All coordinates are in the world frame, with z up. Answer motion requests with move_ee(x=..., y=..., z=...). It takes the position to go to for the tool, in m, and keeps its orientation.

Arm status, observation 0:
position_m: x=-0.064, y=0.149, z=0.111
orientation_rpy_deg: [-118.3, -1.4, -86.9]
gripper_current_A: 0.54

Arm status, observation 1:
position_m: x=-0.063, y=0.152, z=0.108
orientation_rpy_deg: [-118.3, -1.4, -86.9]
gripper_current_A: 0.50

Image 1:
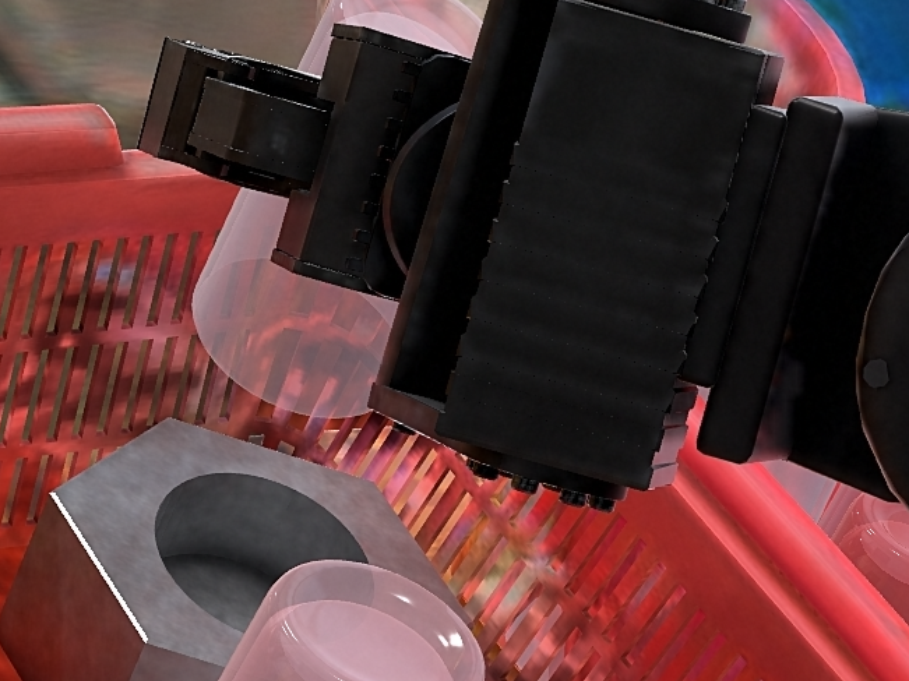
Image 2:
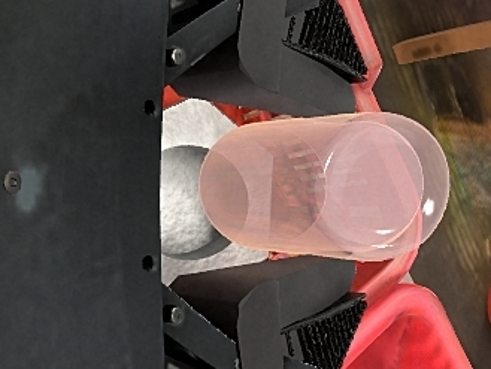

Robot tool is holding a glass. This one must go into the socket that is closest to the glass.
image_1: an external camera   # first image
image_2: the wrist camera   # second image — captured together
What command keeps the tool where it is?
move_ee(x=-0.063, y=0.152, z=0.108)

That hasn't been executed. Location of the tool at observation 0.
x=-0.064, y=0.149, z=0.111

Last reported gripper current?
0.50 A
